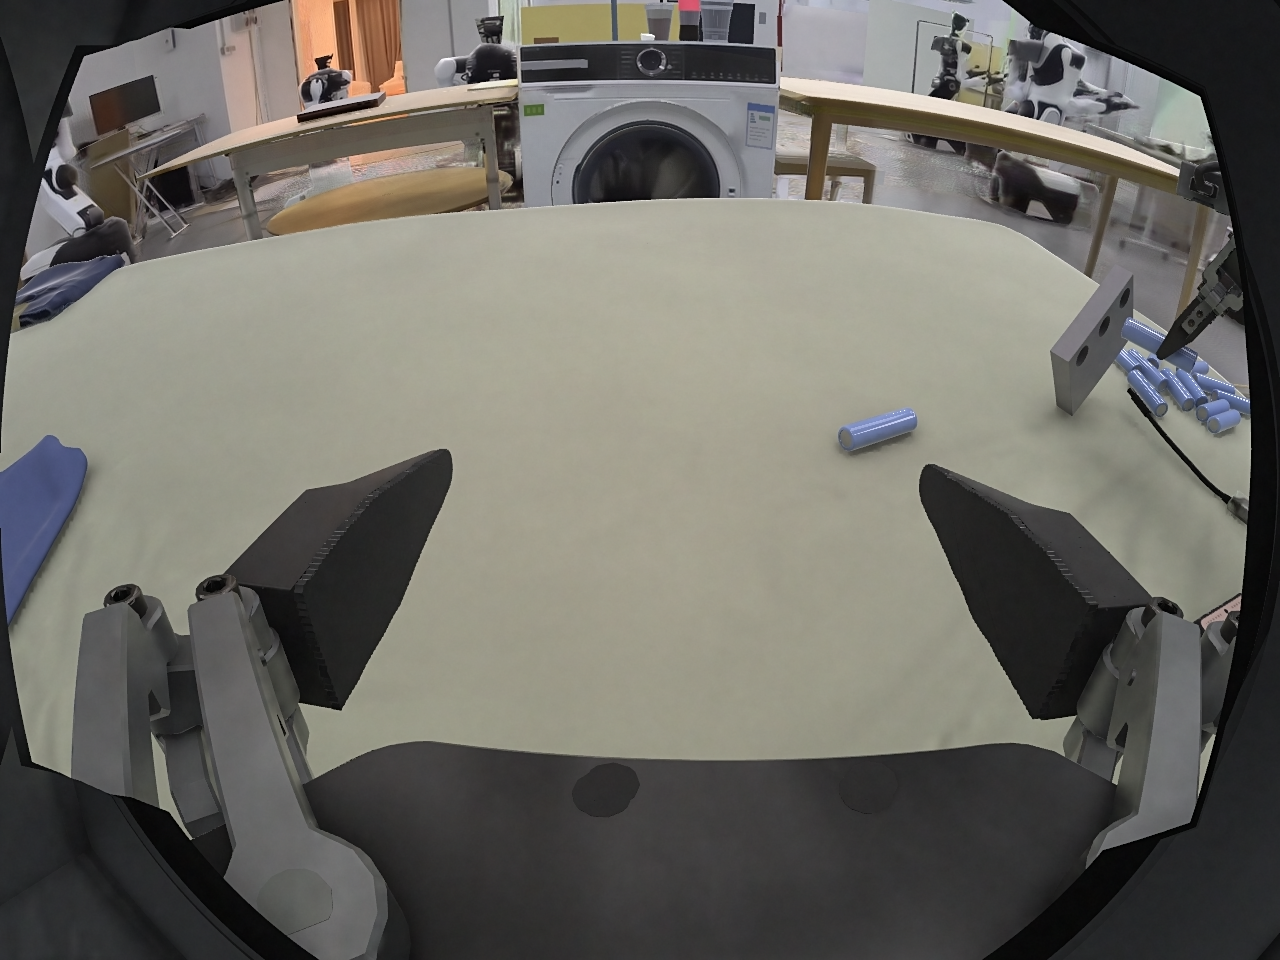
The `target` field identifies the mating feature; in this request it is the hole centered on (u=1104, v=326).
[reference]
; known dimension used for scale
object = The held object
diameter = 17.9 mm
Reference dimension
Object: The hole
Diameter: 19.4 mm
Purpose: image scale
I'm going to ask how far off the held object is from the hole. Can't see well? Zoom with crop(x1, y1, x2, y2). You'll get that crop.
crop(1040, 250, 1190, 400)
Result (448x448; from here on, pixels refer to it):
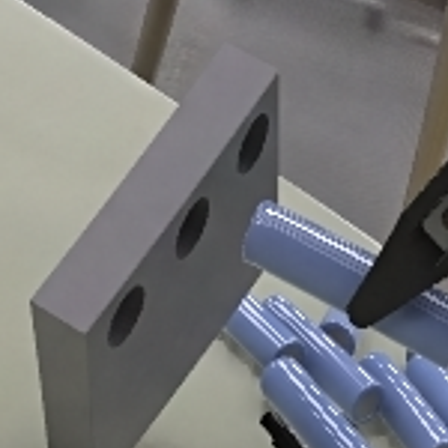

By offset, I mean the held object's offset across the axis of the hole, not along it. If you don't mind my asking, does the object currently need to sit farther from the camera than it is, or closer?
farther

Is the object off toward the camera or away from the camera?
toward the camera

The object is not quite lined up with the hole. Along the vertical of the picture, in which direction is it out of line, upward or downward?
Upward

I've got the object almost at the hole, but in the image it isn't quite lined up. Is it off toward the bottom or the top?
top

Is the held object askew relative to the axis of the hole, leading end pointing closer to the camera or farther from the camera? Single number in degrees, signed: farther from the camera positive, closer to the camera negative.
-8

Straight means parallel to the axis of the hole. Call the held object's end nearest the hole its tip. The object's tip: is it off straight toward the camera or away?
Toward, by 8°.

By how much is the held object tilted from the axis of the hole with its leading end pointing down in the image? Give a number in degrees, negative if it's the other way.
4

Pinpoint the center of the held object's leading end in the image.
(253, 228)

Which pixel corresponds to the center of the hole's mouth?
(192, 228)

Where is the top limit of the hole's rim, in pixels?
(206, 197)

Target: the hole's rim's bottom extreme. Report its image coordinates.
(178, 259)

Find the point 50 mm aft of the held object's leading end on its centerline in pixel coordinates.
(413, 313)

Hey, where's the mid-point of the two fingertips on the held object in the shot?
(356, 316)

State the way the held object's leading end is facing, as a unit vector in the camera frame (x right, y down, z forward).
[-0.58, -0.50, 0.64]

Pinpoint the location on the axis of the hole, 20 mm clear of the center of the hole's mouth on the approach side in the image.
(250, 262)

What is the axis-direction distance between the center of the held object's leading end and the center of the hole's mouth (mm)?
21.1 mm
